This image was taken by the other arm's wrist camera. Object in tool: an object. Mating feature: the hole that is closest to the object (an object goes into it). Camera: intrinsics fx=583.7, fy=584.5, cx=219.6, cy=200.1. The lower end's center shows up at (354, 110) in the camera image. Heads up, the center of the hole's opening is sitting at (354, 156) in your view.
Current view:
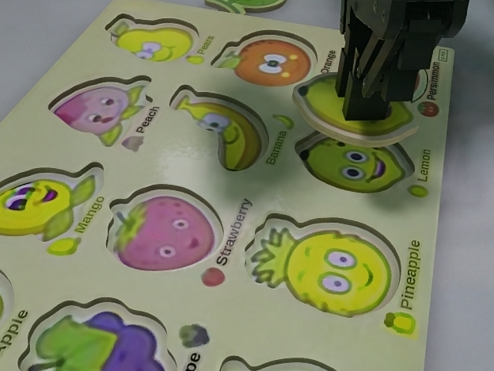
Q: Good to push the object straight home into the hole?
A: No. Tilt the object's top 4.9° left, pivoting on its lower end. Move the object 4.1 mm right and 4.6 mm to the far side. Then guide it straight in.
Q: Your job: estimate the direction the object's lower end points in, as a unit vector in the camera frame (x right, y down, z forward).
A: [-0.08, 0.68, 0.73]
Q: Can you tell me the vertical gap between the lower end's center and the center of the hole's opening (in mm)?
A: 30.6 mm
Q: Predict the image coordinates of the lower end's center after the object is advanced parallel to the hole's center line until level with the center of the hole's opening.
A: (344, 160)
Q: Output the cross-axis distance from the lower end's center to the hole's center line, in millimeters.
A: 6.2 mm
